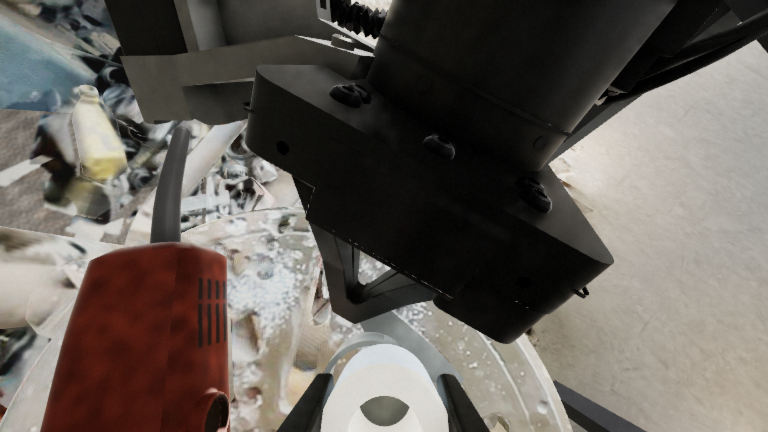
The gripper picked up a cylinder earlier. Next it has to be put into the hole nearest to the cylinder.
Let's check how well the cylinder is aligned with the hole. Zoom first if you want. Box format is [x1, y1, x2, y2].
[290, 232, 490, 432]
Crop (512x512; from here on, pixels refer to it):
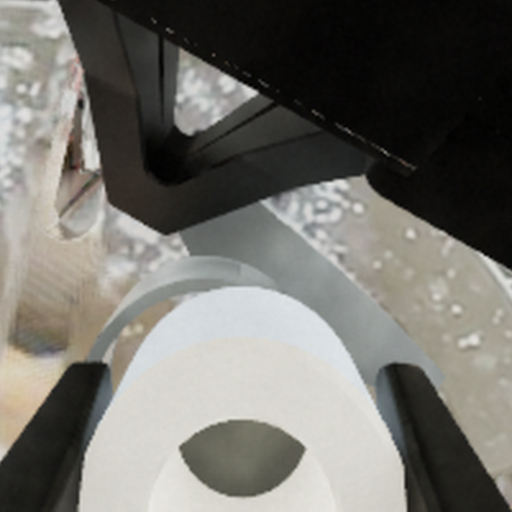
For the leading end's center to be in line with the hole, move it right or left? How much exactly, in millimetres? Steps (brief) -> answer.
Leading end at (242, 416), hole at (202, 415)
Gap along the axis ≈ 9.4 mm
Pushed straight in, it lands at (241, 393)
Its miss has a component of 38.2 px right
Scale that way ≈ 6.52 px/mm
Offset = 38.2 / 6.52 = 5.9 mm
Final answer: 5.9 mm left
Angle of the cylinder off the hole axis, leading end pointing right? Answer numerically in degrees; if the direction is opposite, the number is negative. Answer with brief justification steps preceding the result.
Leading end at (242, 416)
20 mm back along its center line: (242, 477)
If it were straight, that would be at (243, 480)
The difference has a component of 1.2 px left
At about 8.69 px/mm, that's 1.2 / 8.69 = 0.1 mm
Its back end leans asin(0.1 / 20) = 0° that way
Final answer: 0
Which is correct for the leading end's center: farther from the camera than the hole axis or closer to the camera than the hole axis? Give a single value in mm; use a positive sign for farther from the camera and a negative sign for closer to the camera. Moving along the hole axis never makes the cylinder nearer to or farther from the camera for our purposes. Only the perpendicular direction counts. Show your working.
Leading end at (242, 416), hole at (202, 415)
Gap along the axis ≈ 9.4 mm
Pushed straight in, it lands at (241, 393)
Its miss has a component of 24.6 px closer to the camera
Scale that way ≈ 7.27 px/mm
Offset = 24.6 / 7.27 = 3.4 mm
Final answer: -3.4
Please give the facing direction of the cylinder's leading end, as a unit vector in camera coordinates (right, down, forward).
[0.00, 0.25, 0.97]
